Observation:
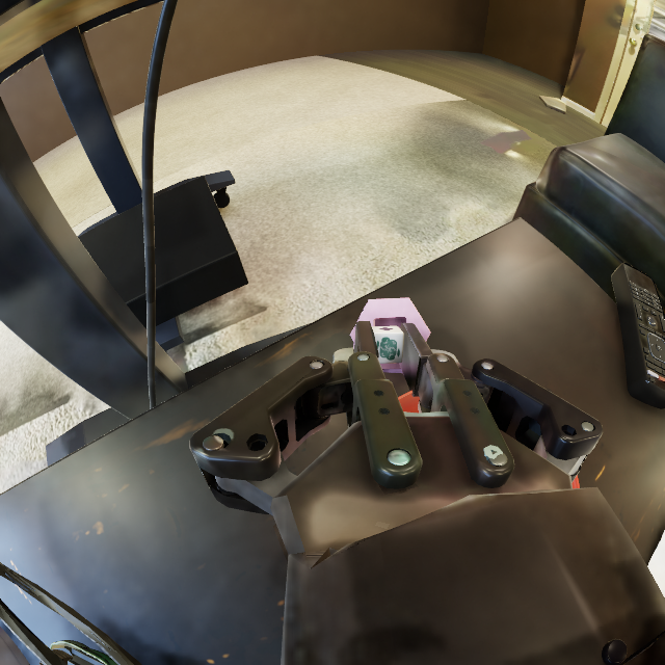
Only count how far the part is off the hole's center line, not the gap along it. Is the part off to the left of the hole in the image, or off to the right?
It's off to the left.
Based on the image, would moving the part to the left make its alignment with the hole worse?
Yes
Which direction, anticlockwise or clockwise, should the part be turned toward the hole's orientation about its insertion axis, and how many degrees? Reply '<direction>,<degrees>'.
anticlockwise,4
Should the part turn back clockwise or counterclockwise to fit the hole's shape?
counterclockwise
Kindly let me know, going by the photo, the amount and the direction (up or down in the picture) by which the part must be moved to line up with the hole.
Up, 3.3 mm
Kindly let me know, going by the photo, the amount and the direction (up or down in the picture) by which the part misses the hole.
Down, 3.3 mm
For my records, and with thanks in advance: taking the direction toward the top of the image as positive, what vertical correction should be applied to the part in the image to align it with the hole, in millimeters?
+3.3 mm
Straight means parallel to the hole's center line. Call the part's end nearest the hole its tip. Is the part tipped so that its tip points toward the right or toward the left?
Its tip points toward the left.
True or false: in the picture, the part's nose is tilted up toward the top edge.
True
